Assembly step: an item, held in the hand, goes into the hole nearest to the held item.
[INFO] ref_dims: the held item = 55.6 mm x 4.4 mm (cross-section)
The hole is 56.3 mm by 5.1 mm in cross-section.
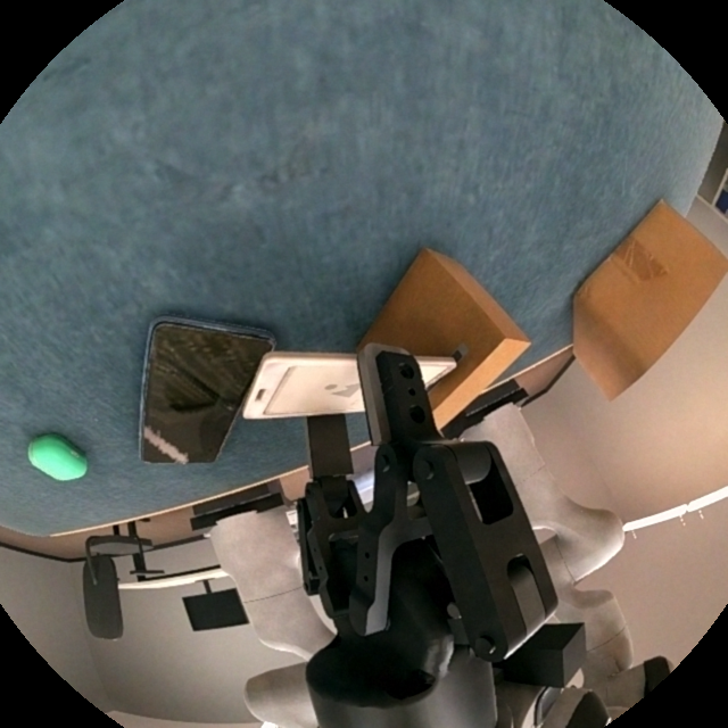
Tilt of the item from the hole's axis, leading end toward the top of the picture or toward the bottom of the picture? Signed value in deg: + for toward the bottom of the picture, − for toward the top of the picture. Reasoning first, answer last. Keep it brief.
Leading end at [424, 385]
50 mm back along its center line: [345, 388]
If it were straight, that would be at [349, 389]
The difference has a component of 1.1 px toward the top of the picture
At about 2.19 px/mm, that's 1.1 / 2.19 = 0.5 mm
Its tail end leans asin(0.5 / 50) = 1° that way, so its leading end points toward the bottom of the picture
Answer: 1

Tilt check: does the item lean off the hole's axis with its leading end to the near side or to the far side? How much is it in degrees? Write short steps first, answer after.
Leading end at [424, 385]
50 mm back along its center line: [345, 388]
If it were straight, that would be at [349, 389]
The difference has a component of 4.5 px to the far side
At about 1.23 px/mm, that's 4.5 / 1.23 = 3.7 mm
Its tail end leans asin(3.7 / 50) = 4° that way, so its leading end points to the near side
Answer: near side, 4°

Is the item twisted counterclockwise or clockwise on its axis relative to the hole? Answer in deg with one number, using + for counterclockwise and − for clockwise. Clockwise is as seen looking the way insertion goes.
-12

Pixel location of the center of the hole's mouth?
[428, 386]

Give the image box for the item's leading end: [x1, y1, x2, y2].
[396, 357, 458, 407]

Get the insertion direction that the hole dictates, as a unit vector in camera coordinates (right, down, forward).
[0.80, 0.01, 0.60]

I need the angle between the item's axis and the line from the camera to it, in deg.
46°

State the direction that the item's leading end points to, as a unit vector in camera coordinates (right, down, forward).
[0.84, 0.01, 0.54]

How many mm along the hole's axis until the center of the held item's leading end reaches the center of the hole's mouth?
3.1 mm

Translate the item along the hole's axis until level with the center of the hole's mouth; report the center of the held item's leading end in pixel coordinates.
[427, 385]

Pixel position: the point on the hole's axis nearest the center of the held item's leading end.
[425, 386]

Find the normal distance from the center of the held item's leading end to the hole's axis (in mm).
1.1 mm
